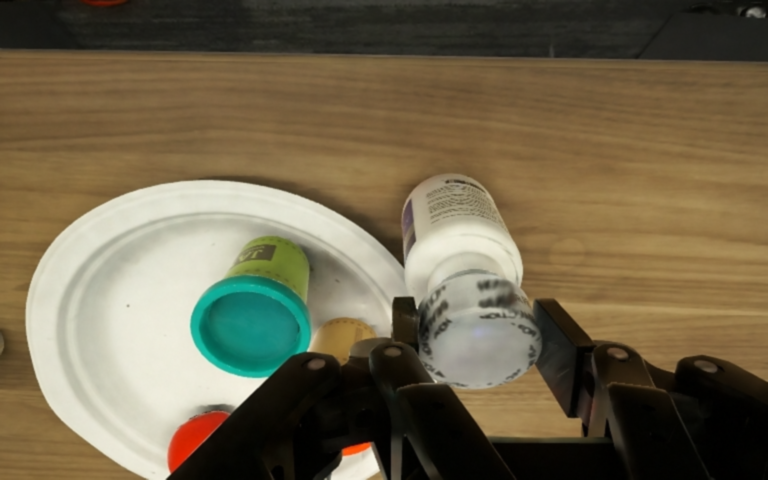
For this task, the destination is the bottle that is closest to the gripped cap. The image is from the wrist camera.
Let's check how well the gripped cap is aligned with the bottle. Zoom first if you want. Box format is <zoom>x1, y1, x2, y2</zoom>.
<zoom>320, 220, 520, 420</zoom>
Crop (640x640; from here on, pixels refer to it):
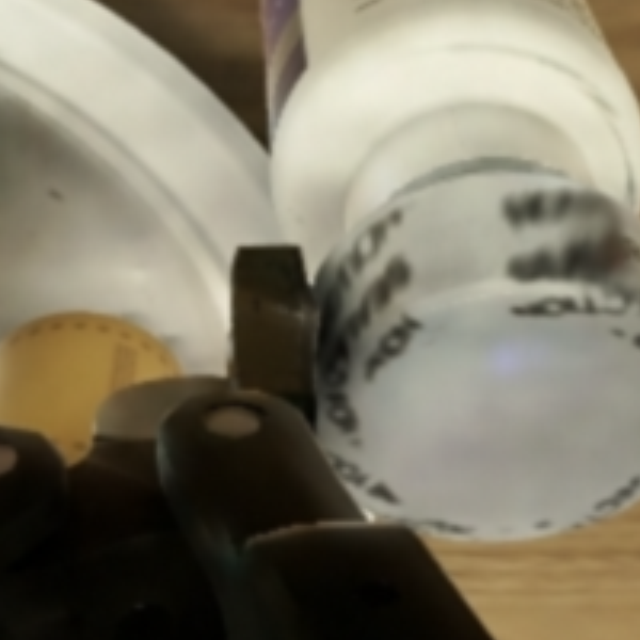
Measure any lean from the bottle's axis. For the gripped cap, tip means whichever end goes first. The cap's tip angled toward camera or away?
toward
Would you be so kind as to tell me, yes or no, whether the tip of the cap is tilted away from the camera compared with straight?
No
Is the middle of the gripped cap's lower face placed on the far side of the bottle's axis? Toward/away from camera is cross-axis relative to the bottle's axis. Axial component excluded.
no
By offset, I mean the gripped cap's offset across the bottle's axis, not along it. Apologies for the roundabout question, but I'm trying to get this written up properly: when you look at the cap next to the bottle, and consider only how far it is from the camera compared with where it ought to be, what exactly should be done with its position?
Move it farther from the camera
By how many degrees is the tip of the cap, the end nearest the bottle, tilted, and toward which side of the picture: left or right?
2° to the right
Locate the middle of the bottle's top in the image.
(486, 278)
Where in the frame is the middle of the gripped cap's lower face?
(485, 295)
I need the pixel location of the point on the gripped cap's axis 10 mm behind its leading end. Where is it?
(499, 367)
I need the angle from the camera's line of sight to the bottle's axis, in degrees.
35
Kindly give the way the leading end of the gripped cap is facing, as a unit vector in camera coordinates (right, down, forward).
[-0.01, -0.62, 0.79]
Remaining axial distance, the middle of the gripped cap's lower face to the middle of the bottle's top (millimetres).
6 mm
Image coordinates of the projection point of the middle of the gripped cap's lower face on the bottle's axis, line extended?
(494, 310)
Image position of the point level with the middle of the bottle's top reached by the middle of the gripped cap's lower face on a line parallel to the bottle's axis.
(477, 263)
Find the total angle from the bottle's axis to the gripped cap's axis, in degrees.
12
